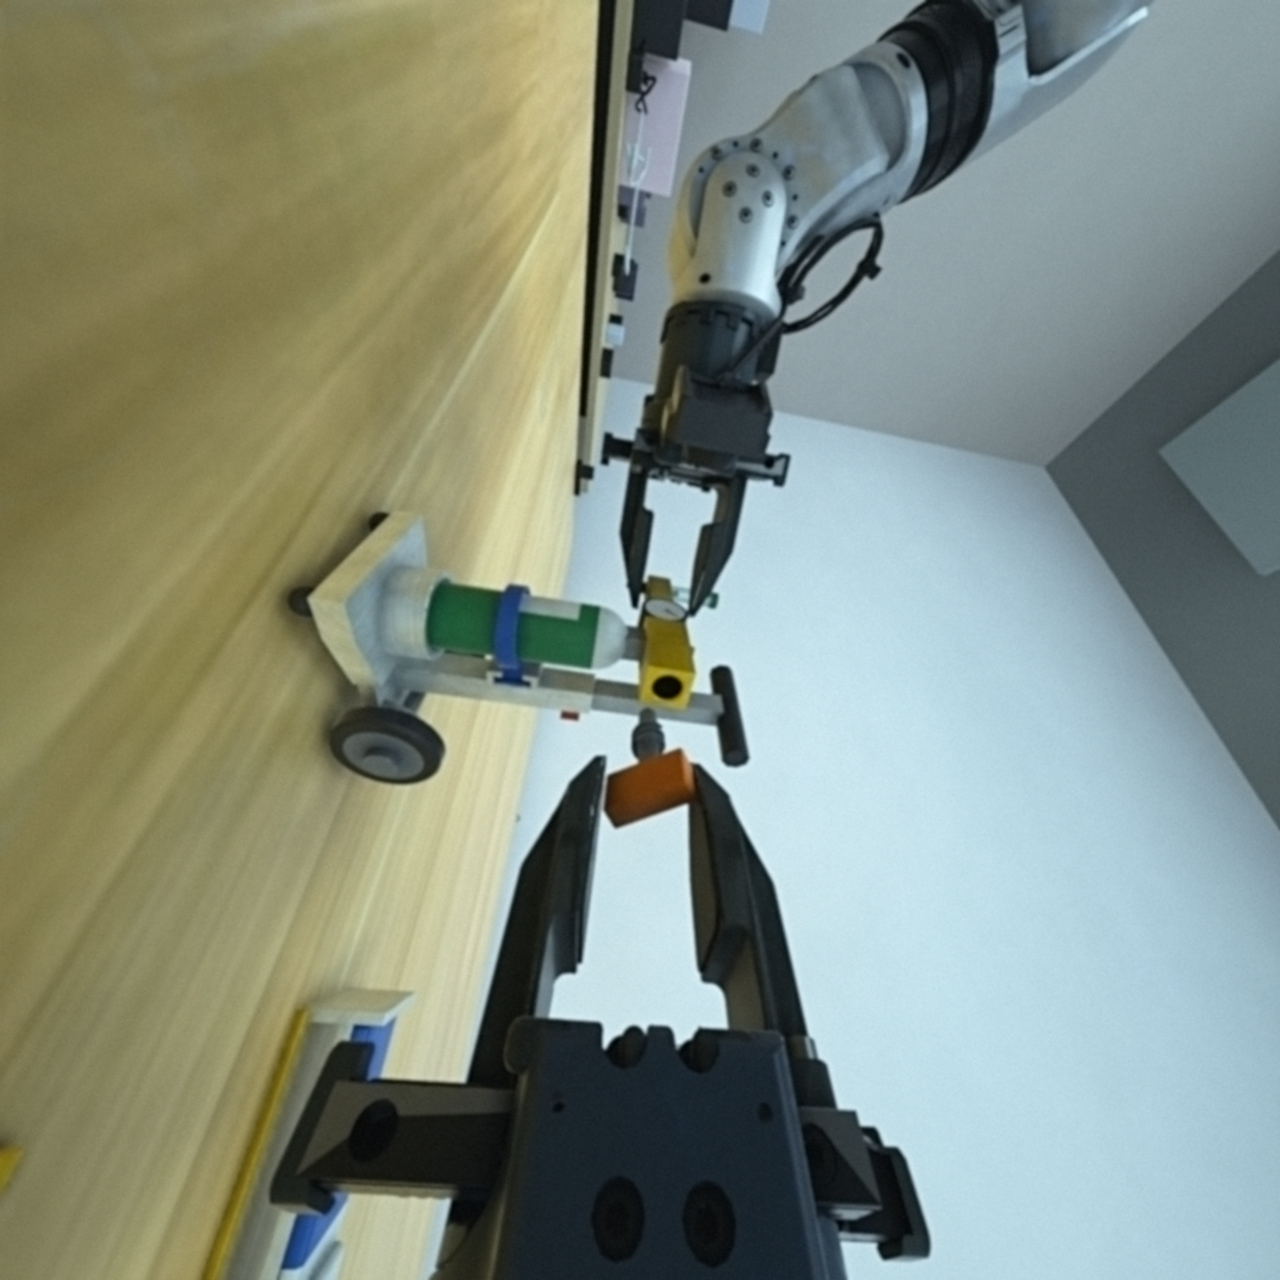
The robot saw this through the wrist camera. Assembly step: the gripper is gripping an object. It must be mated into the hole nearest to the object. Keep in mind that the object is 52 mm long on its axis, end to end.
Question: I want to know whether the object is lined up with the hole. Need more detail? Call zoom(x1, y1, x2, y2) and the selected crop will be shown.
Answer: zoom(600, 650, 740, 790)
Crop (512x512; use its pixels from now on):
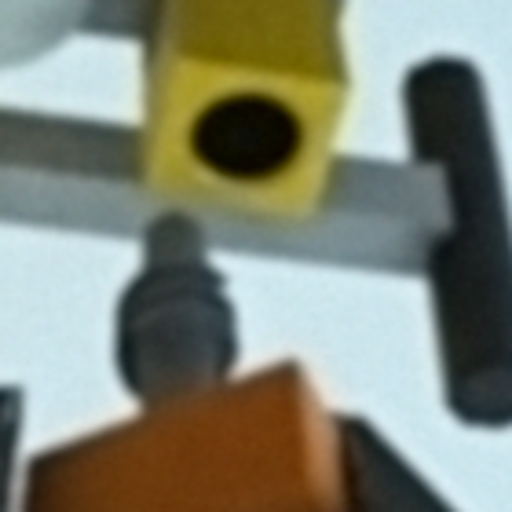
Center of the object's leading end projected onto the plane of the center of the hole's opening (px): (172, 141)
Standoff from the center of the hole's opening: 13.5 mm
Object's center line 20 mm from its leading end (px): (176, 329)
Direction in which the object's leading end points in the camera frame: [0.01, -0.38, 0.93]
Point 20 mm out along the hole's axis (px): (257, 259)
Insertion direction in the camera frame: [0.00, -0.52, 0.86]
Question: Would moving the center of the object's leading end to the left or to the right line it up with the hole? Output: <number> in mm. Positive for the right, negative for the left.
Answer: 8.4
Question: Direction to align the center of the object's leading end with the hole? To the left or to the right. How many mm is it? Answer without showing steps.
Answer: 8.4 mm right
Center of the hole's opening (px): (246, 140)
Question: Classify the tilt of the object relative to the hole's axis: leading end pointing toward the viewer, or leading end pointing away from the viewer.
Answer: Away
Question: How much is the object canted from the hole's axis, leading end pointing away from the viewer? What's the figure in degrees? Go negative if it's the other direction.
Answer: 9
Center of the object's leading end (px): (174, 219)
